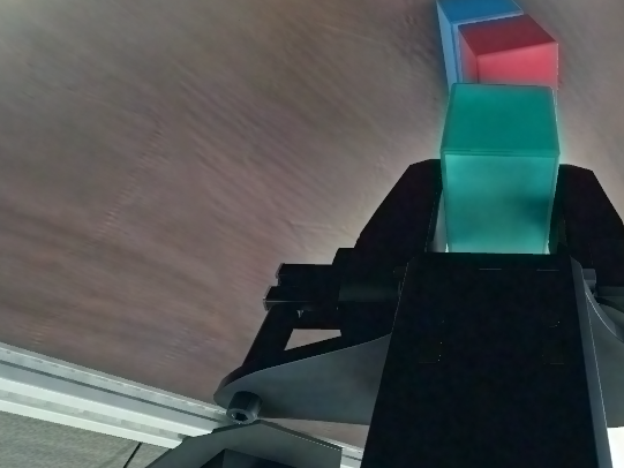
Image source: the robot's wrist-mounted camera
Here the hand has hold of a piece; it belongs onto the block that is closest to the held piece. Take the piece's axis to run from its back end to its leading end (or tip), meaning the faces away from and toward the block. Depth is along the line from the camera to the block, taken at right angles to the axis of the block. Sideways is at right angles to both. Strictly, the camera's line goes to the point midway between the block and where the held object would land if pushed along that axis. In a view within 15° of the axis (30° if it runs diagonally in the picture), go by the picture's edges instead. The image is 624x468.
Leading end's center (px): (500,154)
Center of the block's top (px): (521,124)
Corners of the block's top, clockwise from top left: (476,55), (561,41), (556,178), (486,196)
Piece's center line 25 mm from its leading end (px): (498,218)
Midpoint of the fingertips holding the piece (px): (499,181)
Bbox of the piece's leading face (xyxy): [450, 80, 553, 212]
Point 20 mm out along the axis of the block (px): (542,156)
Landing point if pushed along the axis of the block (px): (487,130)
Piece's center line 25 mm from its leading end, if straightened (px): (526,205)
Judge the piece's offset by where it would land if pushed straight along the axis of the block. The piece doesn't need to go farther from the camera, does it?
Yes, it does.
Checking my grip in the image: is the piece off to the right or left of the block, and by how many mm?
Left, 11 mm
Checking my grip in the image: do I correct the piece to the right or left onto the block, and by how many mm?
Right, 11 mm
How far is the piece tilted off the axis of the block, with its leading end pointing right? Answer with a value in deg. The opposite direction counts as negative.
21
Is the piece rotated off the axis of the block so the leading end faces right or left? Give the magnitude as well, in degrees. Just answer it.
Right, 21 degrees
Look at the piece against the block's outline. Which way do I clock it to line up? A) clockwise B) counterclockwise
B
